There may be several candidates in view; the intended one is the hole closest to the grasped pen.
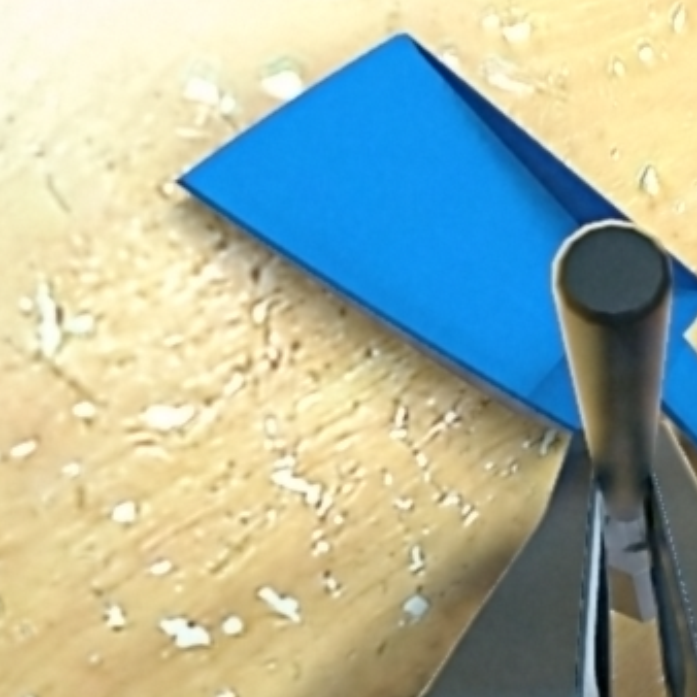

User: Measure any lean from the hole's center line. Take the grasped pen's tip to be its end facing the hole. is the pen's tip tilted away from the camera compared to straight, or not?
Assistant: yes

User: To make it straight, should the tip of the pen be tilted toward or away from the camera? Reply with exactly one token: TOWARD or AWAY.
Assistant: TOWARD

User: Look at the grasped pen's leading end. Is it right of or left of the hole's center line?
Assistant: Left

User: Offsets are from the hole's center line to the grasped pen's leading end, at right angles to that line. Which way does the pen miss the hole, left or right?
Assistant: left

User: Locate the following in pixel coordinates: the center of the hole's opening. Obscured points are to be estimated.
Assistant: (635, 529)

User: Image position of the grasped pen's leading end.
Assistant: (625, 500)

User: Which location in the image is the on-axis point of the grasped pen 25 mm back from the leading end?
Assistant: (624, 479)

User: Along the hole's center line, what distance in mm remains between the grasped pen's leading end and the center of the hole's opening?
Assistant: 9.3 mm

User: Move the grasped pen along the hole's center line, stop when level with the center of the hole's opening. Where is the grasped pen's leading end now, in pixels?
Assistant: (631, 527)

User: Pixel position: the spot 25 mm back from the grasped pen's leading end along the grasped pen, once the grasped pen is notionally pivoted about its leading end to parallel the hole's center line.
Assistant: (609, 416)

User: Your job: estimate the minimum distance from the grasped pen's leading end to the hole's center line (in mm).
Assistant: 1.2
